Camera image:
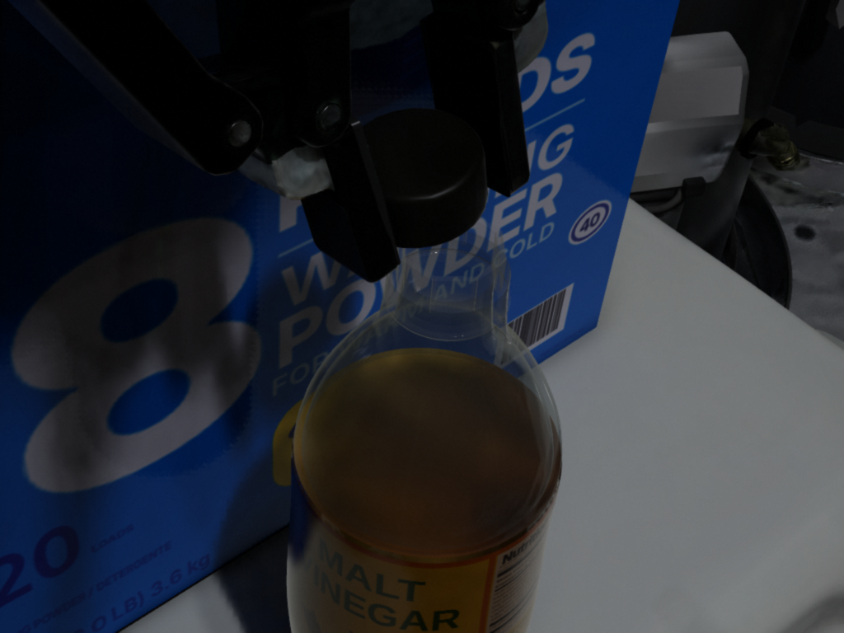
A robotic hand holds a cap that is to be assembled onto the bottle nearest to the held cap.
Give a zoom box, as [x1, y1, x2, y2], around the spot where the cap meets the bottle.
[230, 80, 560, 410]
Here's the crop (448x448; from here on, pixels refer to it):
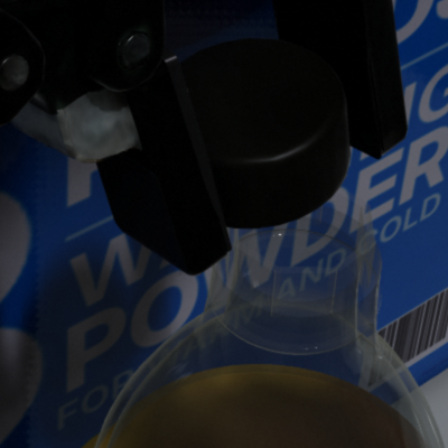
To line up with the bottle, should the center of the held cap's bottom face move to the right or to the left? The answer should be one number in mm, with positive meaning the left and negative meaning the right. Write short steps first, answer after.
Leading end at (254, 160), bottle at (300, 223)
Gap along the axis ≈ 9.3 mm
Pushed straight on, it lands at (250, 205)
Its miss has a component of 51.9 px to the left
Scale that way ≈ 6.28 px/mm
Offset = 51.9 / 6.28 = 8.3 mm
=> -8.3
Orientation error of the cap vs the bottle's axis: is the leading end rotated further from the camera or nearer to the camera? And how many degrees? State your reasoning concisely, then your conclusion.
If it were straight, the cap would be seen about 51° from end-on
It's seen about 46° from end-on
Its tail end leans 51 - 46 = 5° nearer to the camera, so its leading end points further from the camera
=> 5° further
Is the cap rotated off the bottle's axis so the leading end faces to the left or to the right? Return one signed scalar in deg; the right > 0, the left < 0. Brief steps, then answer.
Leading end at (254, 160)
10 mm back along its center line: (249, 112)
If it were straight, that would be at (259, 109)
The difference has a component of 9.1 px to the left
At about 6.6 px/mm, that's 9.1 / 6.6 = 1.4 mm
Its tail end leans asin(1.4 / 10) = 8° that way, so its leading end points to the right
=> 8
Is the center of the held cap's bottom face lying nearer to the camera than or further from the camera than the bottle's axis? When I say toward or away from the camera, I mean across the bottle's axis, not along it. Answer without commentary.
further
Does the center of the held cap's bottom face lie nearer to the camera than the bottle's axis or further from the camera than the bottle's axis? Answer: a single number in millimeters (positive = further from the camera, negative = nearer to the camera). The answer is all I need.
3.0
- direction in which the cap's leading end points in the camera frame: [0.07, 0.65, 0.76]
